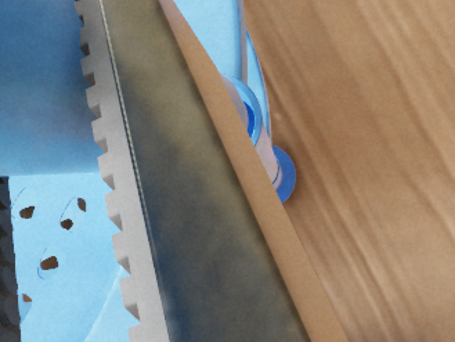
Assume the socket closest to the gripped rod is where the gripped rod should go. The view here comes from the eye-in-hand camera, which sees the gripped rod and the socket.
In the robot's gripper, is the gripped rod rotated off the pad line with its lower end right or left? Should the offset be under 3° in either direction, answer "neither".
neither

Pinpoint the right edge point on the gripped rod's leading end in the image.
[248, 120]

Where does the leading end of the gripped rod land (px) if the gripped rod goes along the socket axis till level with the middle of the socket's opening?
[212, 122]

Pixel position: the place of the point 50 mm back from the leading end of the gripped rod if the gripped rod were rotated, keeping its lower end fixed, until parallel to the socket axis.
[183, 91]

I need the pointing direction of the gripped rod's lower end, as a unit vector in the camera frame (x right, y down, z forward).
[0.25, 0.05, 0.97]

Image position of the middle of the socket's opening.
[211, 120]

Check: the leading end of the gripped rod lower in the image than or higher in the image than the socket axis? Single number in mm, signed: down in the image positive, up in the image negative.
0.4

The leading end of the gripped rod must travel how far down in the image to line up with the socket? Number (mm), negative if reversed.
-0.4

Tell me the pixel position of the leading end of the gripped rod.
[210, 121]

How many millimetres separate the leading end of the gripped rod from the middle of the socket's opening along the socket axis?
Hard to tell from nearly end-on: probably 0 to 11 mm. A look from the side would help.

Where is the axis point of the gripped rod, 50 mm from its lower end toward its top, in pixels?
[152, 107]

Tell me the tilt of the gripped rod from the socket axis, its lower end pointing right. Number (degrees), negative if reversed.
6.0

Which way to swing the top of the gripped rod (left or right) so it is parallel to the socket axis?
Right

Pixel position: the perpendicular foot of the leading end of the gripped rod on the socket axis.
[210, 119]

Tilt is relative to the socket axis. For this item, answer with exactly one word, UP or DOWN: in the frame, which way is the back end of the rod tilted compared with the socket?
DOWN

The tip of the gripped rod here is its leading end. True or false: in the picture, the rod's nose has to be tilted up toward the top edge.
False

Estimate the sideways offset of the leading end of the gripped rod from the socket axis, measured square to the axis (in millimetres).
0.4 mm

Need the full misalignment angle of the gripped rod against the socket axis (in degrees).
6.7°
